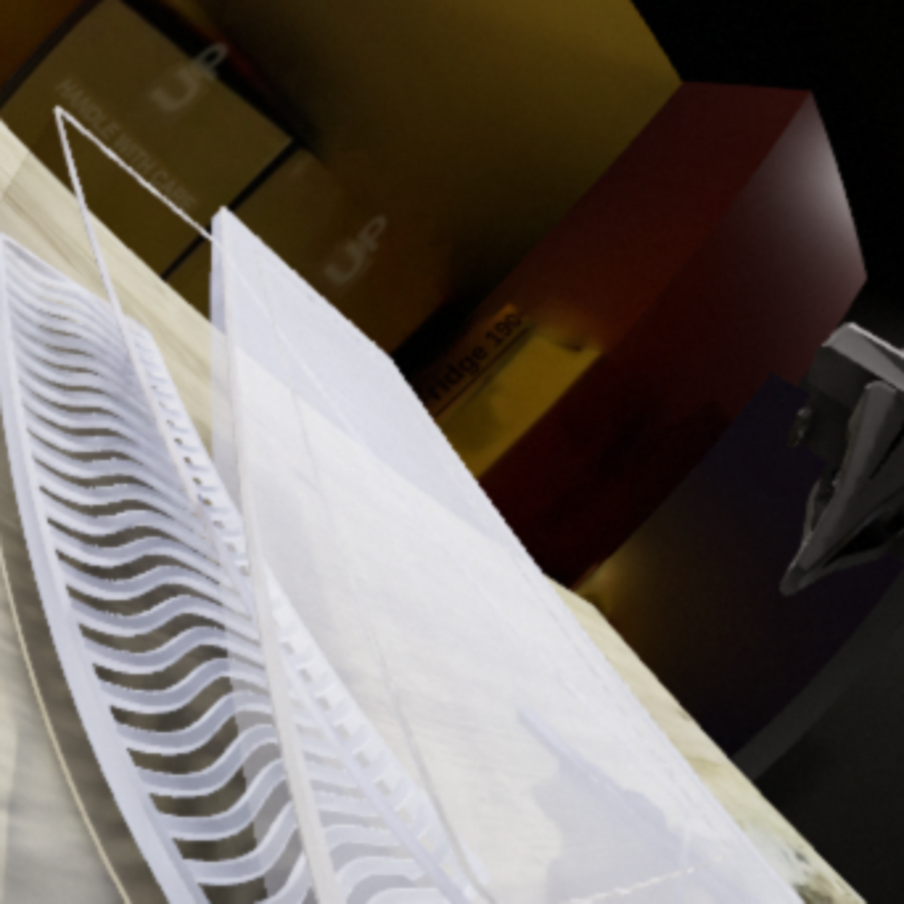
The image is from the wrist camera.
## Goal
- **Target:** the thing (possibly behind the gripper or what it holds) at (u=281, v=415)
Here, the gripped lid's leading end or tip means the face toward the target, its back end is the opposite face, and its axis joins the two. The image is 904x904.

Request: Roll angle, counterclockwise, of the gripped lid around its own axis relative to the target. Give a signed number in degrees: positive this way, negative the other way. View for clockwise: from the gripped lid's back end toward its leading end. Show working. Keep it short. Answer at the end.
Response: Across its leading end, its midline runs from (210, 342) to (505, 556)
Matched to the target, that would run from (234, 414) to (464, 503)
So it's rolled about 26° clockwise
Answer: -26

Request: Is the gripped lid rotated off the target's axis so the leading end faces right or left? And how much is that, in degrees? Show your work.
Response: Leading end at (382, 474)
10 mm back along its center line: (410, 447)
If it were straight, that would be at (410, 447)
The difference has a component of 0.0 px left
At about 3.98 px/mm, that's 0.0 / 3.98 = 0.0 mm
Its back end leans asin(0.0 / 10) = 0° that way
Answer: 0°

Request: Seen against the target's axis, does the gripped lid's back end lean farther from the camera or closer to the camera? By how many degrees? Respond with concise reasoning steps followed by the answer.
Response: If it were straight, the gripped lid would be seen about 77° from end-on
It's seen about 76° from end-on
Its back end leans 77 - 76 = 1° closer to the camera, so its leading end points farther from the camera
Answer: Closer, 1°

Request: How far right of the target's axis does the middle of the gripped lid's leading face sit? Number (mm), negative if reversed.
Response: +27.8

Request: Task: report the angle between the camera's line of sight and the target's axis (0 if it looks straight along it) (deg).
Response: 74°

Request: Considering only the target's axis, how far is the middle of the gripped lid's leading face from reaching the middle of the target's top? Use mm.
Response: 6.7 mm

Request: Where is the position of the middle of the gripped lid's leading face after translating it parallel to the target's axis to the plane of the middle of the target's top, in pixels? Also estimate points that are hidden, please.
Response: (363, 491)
